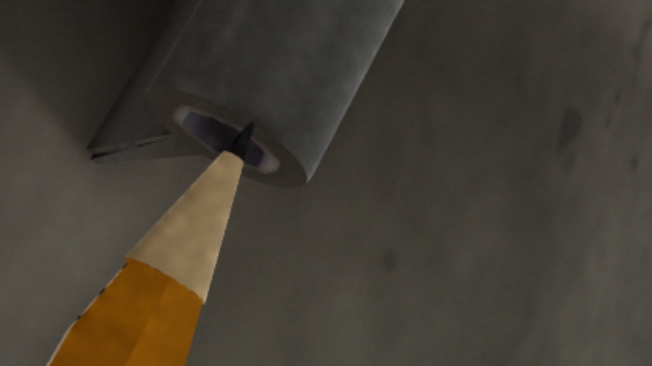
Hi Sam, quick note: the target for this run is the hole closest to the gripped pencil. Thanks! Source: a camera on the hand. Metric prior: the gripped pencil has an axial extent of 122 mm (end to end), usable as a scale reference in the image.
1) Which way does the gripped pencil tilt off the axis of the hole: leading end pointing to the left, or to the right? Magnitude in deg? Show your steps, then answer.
Leading end at [252, 122]
10 mm back along its center line: [172, 266]
If it were straight, that would be at [173, 266]
The difference has a component of 0.7 px to the left
At about 17.25 px/mm, that's 0.7 / 17.25 = 0.0 mm
Its tail end leans asin(0.0 / 10) = 0° that way
So: 0 deg
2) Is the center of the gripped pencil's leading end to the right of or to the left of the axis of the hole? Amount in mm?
1.0 mm right
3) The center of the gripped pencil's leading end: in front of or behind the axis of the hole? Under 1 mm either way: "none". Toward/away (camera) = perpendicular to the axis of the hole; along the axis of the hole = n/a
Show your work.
Leading end at [252, 122], hole at [225, 140]
Gap along the axis ≈ 1.0 mm
Pushed straight in, it lands at [260, 109]
Its miss has a component of 43.4 px toward the viewer
Scale that way ≈ 4.64 px/mm
Offset = 43.4 / 4.64 = 9.4 mm
So: in front
